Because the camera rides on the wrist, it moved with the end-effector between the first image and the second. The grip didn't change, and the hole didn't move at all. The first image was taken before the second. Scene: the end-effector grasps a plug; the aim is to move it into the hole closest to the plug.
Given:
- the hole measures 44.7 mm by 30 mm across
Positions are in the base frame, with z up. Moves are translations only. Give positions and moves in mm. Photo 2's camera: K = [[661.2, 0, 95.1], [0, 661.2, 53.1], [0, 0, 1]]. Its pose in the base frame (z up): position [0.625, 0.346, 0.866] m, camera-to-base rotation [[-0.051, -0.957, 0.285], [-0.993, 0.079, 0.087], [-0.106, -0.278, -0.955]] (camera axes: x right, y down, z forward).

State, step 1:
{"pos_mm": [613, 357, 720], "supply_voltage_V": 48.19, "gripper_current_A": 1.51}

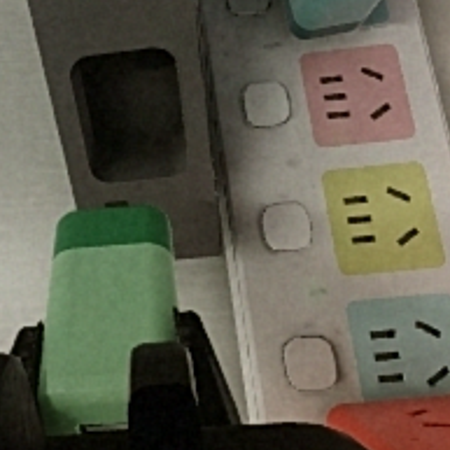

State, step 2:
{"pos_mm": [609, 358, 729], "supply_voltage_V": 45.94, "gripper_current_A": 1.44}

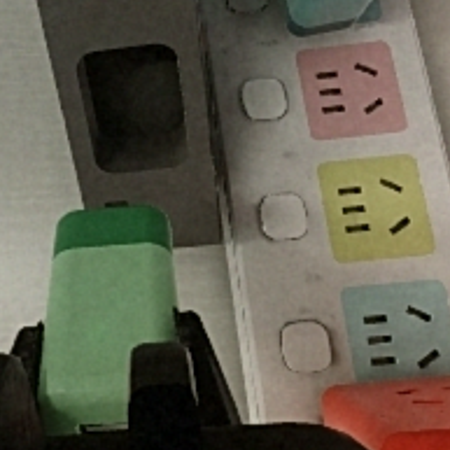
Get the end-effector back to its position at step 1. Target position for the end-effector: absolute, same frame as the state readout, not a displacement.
[613, 357, 720]
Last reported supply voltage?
45.94 V
